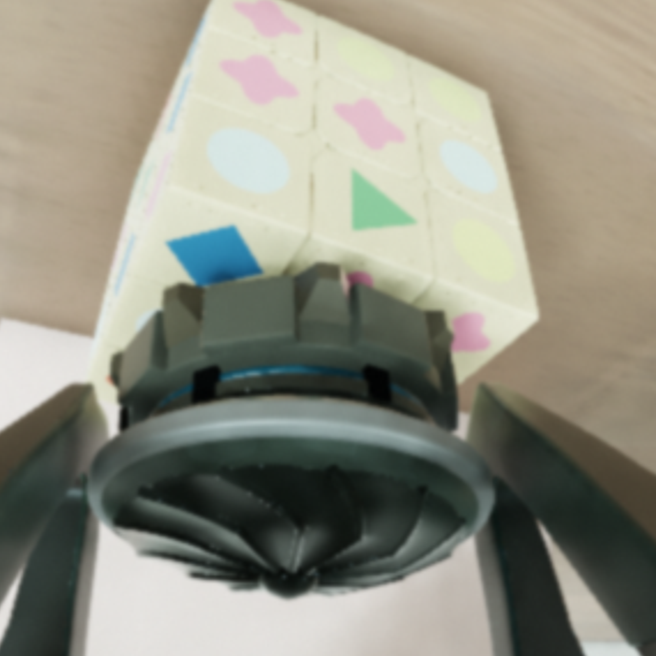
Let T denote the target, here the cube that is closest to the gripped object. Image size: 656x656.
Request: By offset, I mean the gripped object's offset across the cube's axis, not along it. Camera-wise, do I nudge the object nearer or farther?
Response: farther

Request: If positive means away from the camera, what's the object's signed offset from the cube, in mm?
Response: -6.6 mm

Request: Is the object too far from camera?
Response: No

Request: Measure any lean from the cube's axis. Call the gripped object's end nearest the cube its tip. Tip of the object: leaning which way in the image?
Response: Left

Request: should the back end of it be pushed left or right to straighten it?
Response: left

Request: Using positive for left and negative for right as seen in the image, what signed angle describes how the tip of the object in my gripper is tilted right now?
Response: 3.6°
